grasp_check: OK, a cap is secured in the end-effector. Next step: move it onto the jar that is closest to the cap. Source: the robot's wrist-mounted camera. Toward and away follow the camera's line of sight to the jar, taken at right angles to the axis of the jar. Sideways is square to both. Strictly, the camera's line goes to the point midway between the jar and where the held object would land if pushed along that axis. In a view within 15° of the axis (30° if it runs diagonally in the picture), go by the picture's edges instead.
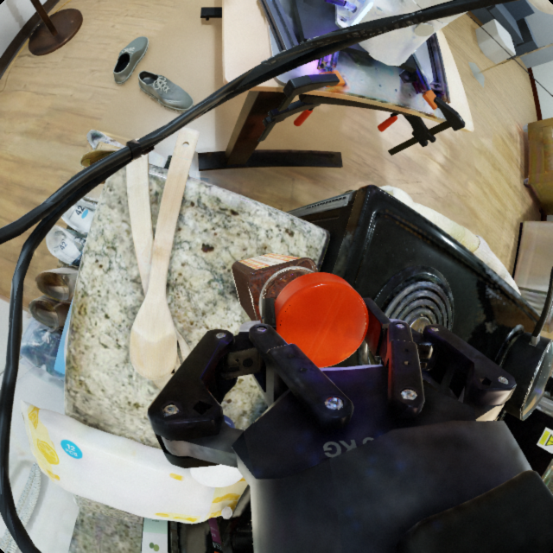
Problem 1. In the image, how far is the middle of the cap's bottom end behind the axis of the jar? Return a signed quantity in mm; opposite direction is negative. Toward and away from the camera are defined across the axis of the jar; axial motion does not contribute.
+3.2
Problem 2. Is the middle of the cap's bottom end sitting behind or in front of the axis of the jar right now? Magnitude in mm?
behind, 3.2 mm
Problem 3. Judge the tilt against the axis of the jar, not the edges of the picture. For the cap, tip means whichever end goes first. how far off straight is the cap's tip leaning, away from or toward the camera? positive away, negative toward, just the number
+7°
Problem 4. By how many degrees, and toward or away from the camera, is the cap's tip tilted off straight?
7 degrees, away from the camera.
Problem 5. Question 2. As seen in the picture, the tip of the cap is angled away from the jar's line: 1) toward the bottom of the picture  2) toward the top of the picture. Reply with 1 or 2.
2
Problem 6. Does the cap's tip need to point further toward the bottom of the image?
Yes
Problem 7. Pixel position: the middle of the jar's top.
(305, 309)
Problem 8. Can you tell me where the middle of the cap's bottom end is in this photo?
(316, 314)
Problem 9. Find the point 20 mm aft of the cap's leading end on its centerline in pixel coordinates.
(323, 327)
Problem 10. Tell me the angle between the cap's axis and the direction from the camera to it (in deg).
26 deg
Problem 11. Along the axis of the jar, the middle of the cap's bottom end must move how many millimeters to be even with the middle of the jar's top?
10.9 mm
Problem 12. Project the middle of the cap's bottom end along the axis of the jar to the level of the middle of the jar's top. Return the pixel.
(309, 310)
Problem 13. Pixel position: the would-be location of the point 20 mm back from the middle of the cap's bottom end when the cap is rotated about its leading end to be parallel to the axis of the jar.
(331, 322)
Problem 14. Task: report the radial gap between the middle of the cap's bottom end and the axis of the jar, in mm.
3.3 mm
